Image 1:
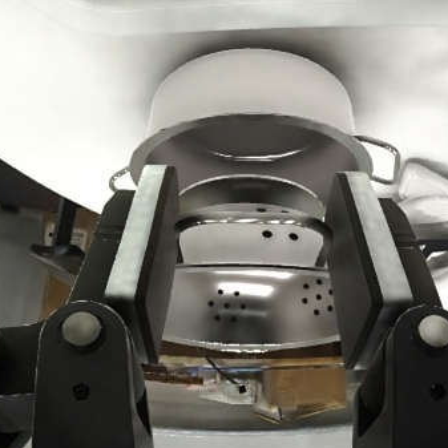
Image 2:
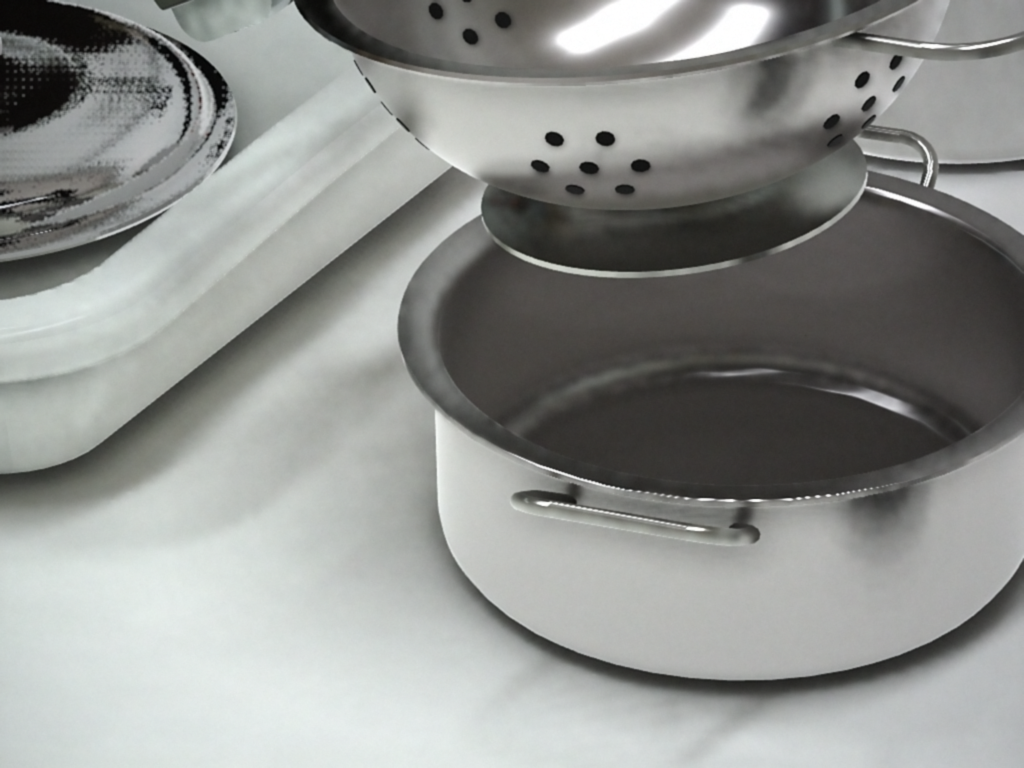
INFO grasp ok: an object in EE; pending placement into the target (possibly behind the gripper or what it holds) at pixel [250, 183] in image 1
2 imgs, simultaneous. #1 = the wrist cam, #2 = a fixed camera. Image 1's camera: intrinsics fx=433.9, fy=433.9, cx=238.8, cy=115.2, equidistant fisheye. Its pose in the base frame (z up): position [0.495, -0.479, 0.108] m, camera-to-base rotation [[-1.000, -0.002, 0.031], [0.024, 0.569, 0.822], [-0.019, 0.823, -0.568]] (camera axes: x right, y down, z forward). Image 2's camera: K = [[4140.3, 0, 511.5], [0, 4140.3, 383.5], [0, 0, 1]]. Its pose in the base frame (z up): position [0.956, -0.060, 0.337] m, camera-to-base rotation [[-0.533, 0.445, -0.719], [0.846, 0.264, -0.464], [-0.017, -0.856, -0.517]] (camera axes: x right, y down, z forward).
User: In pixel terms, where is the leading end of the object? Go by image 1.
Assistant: (247, 216)
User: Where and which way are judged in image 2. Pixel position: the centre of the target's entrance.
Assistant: (739, 316)
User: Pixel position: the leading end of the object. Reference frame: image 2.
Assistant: (673, 190)
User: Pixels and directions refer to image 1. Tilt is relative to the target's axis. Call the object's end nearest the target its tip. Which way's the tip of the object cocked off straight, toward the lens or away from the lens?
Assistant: Away
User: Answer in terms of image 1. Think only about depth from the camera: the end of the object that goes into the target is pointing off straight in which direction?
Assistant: Away from the camera
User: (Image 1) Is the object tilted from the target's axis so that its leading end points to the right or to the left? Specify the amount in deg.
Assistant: 0°
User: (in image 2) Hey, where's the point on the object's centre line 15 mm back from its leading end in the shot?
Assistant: (662, 96)
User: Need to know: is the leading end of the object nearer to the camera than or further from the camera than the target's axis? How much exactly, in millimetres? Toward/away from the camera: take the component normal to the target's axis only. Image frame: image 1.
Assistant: 10.5 mm nearer
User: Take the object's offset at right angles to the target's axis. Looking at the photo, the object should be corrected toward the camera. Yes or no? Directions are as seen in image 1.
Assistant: No
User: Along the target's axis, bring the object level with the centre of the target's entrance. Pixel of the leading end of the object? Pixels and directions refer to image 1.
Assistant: (247, 172)
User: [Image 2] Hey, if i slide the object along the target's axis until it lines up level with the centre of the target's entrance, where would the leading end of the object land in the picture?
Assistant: (673, 302)
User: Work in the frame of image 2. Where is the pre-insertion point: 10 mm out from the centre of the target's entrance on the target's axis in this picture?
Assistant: (739, 257)
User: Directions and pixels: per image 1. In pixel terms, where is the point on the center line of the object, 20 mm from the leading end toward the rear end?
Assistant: (246, 266)
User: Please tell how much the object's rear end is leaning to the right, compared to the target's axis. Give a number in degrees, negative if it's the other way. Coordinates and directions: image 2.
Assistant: -6
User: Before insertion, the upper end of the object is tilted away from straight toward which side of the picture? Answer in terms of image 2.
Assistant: Left
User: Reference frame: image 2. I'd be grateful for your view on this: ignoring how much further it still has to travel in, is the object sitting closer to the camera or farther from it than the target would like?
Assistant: farther
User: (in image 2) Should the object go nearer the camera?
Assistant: Yes
